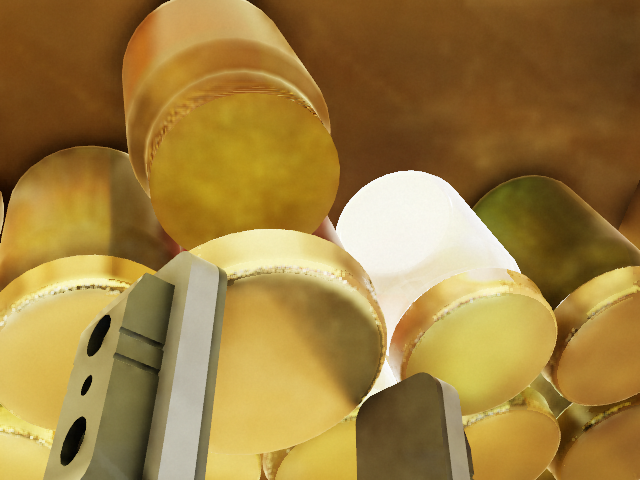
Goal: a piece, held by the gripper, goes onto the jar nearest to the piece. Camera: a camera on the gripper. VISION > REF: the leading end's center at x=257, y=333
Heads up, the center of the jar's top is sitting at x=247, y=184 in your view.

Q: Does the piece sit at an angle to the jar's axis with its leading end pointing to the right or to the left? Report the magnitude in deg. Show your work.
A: Leading end at x=257, y=333
10 mm back along its center line: x=265, y=367
If it were straight, that would be at x=266, y=367
The difference has a component of 0.9 px to the left
At about 5.26 px/mm, that's 0.9 / 5.26 = 0.2 mm
Its back end leans asin(0.2 / 10) = 1° that way, so its leading end points to the right
Final answer: 1° right
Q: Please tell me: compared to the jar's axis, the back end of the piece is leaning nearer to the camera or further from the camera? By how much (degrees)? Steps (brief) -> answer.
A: If it were straight, the piece would be seen about 41° from end-on
It's seen about 42° from end-on
Its back end leans 42 - 41 = 1° further from the camera, so its leading end points nearer to the camera
Final answer: 1° further
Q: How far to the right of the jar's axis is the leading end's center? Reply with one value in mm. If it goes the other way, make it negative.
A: -7.7
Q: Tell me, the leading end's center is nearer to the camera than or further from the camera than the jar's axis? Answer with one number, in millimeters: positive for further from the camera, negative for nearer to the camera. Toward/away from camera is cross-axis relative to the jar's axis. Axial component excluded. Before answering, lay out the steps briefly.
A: Leading end at x=257, y=333, jar at x=247, y=184
Gap along the axis ≈ 30.4 mm
Pushed straight on, it lands at x=233, y=251
Its miss has a component of 60.1 px further from the camera
Scale that way ≈ 3.67 px/mm
Offset = 60.1 / 3.67 = 16.4 mm
Final answer: 16.4
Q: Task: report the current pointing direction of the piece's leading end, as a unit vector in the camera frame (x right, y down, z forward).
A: [-0.24, -0.54, 0.81]
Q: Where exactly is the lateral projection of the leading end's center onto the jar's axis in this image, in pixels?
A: x=274, y=259
